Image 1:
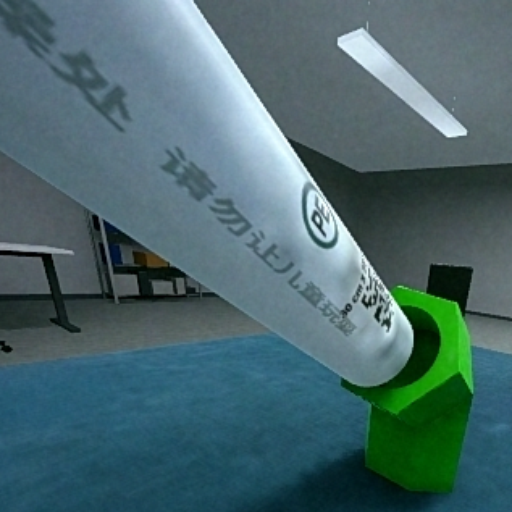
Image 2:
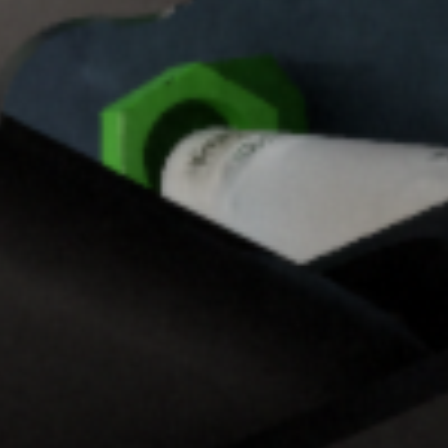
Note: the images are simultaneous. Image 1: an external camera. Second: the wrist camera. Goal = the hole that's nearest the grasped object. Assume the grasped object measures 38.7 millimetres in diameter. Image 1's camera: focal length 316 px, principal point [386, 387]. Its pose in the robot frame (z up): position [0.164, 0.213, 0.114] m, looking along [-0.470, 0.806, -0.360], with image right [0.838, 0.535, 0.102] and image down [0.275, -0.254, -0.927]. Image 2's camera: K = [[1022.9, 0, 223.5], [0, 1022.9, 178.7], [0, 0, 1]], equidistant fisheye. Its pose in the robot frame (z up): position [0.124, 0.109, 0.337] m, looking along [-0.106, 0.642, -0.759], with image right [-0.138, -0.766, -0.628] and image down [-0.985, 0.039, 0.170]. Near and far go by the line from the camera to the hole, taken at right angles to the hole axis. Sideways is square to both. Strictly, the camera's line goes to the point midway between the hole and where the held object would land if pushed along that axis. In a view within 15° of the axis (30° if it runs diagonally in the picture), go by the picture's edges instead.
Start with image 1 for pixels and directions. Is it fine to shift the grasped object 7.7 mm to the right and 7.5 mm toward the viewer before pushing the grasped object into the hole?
Yes. It's already straight, so go ahead.
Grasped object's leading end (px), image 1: [373, 347]
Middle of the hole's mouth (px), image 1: [396, 345]
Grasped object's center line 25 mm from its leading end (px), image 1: [346, 319]
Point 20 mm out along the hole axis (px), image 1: [377, 324]
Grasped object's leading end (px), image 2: [216, 185]
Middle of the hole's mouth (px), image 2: [201, 157]
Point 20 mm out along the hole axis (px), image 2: [219, 159]
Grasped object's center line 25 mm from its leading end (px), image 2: [238, 191]
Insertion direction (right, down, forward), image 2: [-0.30, -0.06, 0.95]
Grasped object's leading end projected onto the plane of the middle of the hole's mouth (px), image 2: [215, 185]
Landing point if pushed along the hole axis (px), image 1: [374, 347]
